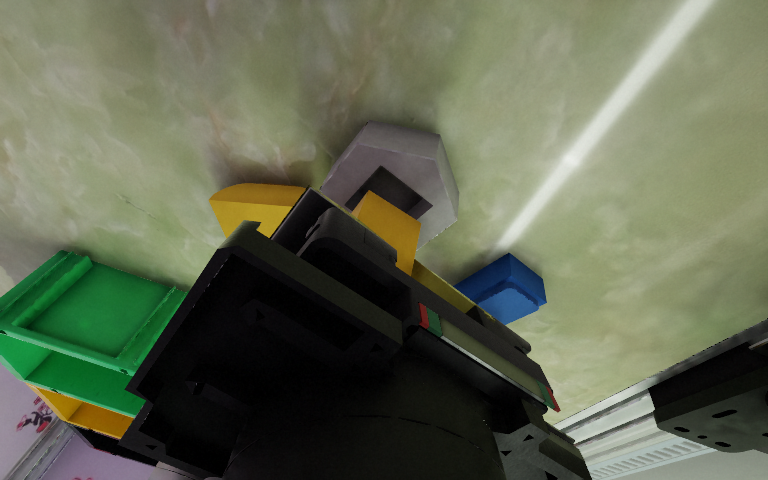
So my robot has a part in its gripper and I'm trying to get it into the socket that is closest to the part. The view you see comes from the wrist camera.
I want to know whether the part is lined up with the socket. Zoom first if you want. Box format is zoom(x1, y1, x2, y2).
zoom(290, 120, 470, 300)
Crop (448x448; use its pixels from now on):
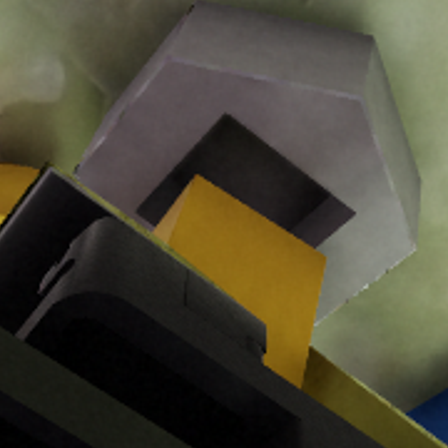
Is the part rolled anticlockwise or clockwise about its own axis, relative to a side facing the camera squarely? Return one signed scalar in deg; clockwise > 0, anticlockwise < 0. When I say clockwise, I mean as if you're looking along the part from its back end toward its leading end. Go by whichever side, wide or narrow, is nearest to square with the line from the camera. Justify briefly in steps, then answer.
Across its leading end, its midline runs from (159, 222) to (285, 300)
Square to the camera, that would run from (151, 238) to (294, 286)
So it's rolled about 17° clockwise
Final answer: 17
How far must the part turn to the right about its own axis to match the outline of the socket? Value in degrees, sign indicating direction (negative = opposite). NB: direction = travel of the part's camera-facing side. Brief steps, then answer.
Across its leading end, its midline runs from (159, 222) to (285, 300)
Matched to the socket, that would run from (162, 218) to (280, 303)
So it's rolled about 5° to the left
Final answer: 5
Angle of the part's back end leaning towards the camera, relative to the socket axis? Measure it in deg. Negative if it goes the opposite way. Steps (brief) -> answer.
Leading end at (223, 262)
10 mm back along its center line: (212, 293)
If it were straight, that would be at (213, 294)
The difference has a component of 0.1 px nearer to the camera
At about 3.56 px/mm, that's 0.1 / 3.56 = 0.0 mm
Its back end leans asin(0.0 / 10) = 0° that way
Final answer: 0
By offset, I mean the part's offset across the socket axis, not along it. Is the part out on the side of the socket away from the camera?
Yes
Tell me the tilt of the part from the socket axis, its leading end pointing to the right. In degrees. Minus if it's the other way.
0
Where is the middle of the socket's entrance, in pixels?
(242, 212)
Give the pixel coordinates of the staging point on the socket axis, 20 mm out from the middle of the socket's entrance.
(221, 277)
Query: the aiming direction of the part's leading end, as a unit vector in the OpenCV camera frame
[0.20, -0.66, 0.72]
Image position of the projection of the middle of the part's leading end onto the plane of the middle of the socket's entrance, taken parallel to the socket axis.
(225, 254)
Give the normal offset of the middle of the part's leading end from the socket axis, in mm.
12.1 mm
